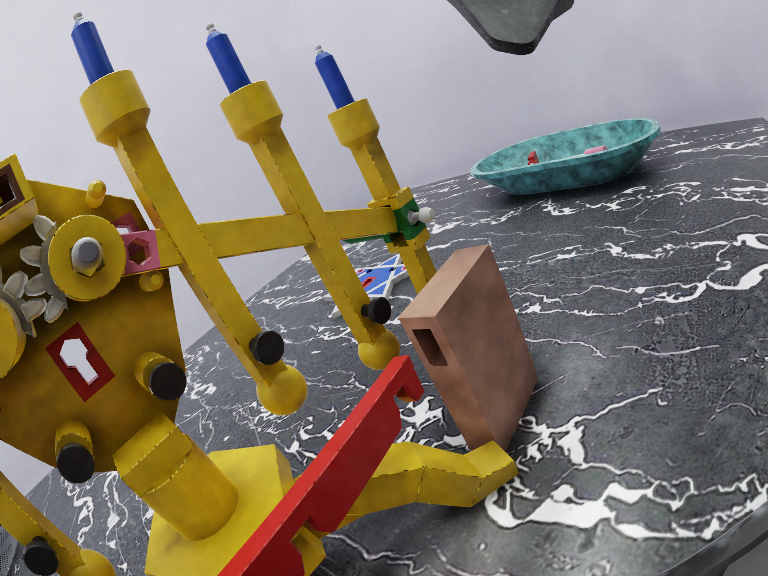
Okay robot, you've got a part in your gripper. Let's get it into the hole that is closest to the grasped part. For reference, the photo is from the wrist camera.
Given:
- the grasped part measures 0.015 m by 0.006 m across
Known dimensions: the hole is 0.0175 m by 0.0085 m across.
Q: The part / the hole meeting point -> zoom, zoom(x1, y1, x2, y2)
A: zoom(290, 280, 530, 520)
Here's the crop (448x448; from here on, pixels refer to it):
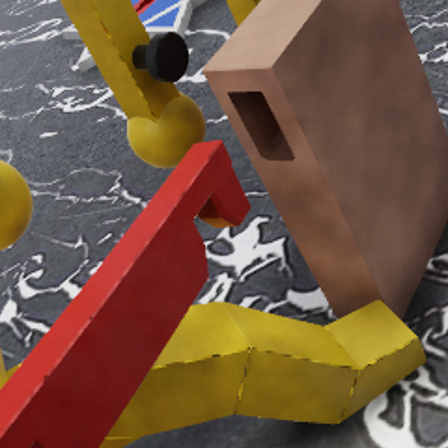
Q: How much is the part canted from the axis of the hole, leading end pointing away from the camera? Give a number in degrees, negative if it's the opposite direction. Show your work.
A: If it were straight, the part would be seen about 58° from end-on
It's seen about 45° from end-on
Its back end leans 58 - 45 = 13° towards the camera, so its leading end points away from the camera
Final answer: 13
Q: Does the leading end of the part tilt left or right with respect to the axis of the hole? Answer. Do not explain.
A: left
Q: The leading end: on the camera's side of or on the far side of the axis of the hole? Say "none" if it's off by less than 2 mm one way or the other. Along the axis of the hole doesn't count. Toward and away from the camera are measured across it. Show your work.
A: Leading end at [224, 175], hole at [262, 127]
Gap along the axis ≈ 16.0 mm
Pushed straight in, it lands at [267, 117]
Its miss has a component of 11.4 px towards the camera
Scale that way ≈ 3.17 px/mm
Offset = 11.4 / 3.17 = 3.6 mm
Final answer: camera's side
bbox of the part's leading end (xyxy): [193, 138, 254, 210]
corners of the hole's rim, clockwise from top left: [226, 92], [261, 91], [297, 161], [262, 160]
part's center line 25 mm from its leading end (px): [159, 271]
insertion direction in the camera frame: [0.54, -0.56, 0.63]
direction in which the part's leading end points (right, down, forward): [0.44, -0.43, 0.79]
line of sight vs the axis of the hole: 54°
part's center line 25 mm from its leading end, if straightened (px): [143, 282]
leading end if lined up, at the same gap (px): [219, 185]
